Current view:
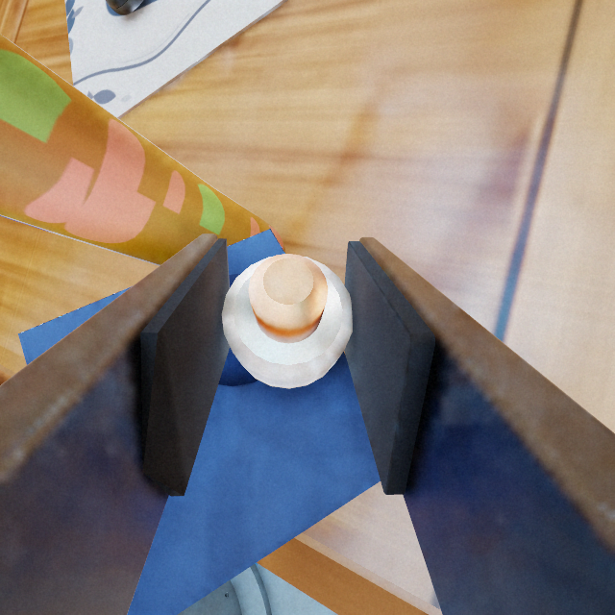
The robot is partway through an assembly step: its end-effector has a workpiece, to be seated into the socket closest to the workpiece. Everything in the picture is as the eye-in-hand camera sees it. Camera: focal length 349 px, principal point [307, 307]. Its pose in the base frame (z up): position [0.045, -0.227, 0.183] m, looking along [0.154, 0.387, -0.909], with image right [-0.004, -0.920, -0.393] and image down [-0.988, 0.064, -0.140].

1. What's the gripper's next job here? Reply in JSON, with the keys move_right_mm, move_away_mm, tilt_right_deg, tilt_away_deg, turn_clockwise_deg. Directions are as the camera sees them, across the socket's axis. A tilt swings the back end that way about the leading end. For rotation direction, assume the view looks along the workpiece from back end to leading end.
{"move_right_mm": -14.8, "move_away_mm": 8.3, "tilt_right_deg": 1, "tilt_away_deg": 2, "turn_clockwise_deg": 0}

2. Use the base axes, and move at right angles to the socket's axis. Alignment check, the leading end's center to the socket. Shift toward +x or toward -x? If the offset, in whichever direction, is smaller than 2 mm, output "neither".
+x

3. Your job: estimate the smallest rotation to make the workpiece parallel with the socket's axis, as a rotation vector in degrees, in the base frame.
[1, 2, 1]

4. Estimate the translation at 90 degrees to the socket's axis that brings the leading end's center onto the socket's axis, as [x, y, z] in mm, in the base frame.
[4.9, 15.0, 6.4]
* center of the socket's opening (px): [235, 326]
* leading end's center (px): [288, 332]
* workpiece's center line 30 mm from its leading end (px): [288, 293]
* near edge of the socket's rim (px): [245, 385]
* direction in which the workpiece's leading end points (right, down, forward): [-0.05, 0.33, 0.94]
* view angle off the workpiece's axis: 15°

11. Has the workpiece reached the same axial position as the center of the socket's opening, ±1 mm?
no
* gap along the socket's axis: 10 mm
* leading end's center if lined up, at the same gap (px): [231, 315]
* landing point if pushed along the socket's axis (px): [288, 342]
